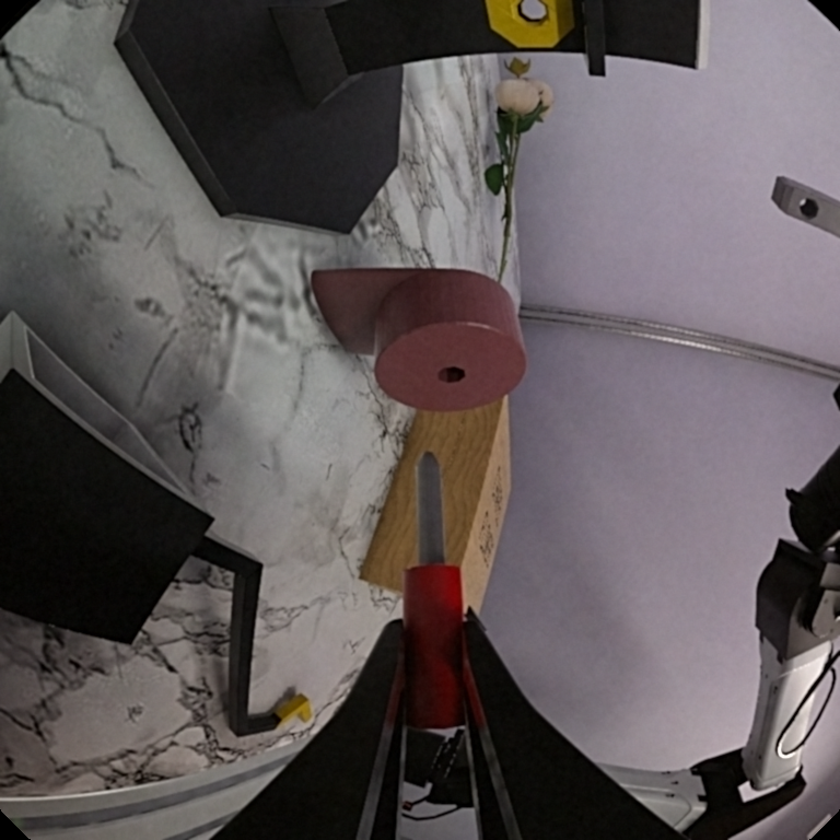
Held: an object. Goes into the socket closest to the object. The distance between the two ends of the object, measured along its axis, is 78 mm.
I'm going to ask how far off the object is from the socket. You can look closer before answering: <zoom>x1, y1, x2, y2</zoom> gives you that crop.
<zoom>280, 310, 550, 580</zoom>
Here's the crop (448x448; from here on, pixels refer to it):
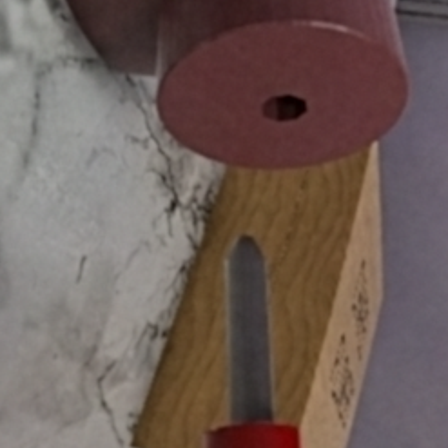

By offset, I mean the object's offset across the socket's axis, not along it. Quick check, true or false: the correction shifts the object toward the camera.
False

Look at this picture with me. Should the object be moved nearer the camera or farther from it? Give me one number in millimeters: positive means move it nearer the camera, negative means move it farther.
-2.7 mm

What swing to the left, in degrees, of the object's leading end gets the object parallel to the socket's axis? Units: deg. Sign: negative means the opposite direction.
-0.5

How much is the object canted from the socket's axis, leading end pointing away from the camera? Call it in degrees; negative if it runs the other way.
5.8

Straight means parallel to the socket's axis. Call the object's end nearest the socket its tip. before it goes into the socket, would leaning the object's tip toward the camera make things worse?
no
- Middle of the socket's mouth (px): [283, 108]
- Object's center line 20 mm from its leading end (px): [249, 340]
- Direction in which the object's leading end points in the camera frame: [-0.03, -0.83, 0.56]
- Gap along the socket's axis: 30.1 mm
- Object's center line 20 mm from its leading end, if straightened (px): [248, 343]
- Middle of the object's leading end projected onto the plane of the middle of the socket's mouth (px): [240, 103]
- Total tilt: 5.8 degrees
